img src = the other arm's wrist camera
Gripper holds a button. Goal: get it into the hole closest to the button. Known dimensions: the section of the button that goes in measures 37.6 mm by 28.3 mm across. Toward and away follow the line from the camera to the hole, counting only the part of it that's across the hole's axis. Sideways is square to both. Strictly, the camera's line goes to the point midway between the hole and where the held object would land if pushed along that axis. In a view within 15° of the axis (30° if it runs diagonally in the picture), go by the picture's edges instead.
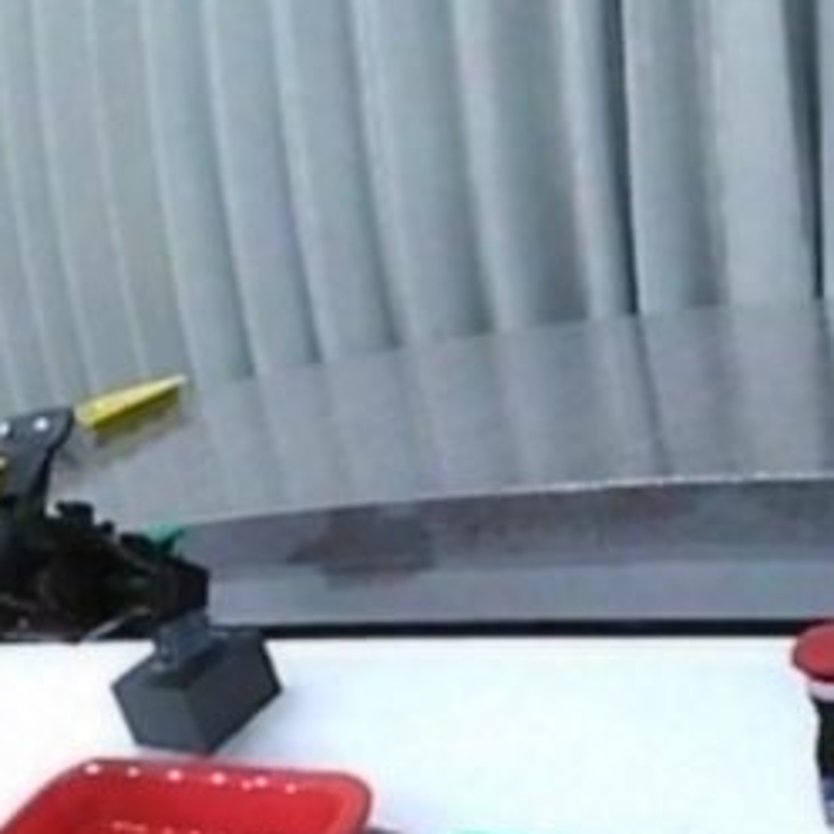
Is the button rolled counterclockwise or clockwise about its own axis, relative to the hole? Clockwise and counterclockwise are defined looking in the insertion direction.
clockwise

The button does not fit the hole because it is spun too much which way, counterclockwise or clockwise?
clockwise

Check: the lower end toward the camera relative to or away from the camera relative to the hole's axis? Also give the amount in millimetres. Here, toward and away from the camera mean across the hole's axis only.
Unclear from this view: probably between 25.0 mm toward and 3.0 mm away. A closer look or another angle would help.

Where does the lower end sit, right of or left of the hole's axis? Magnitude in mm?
left, 4.5 mm

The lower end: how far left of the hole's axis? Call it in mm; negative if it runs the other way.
+4.5

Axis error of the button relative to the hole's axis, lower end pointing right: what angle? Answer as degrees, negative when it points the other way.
-6

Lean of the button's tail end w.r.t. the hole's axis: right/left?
right
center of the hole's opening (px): (191, 650)
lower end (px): (184, 651)
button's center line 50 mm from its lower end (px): (163, 572)
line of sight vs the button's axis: 71 deg
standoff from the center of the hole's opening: 3.9 mm
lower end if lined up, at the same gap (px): (189, 644)
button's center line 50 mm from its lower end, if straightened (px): (156, 574)
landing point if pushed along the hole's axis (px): (186, 657)
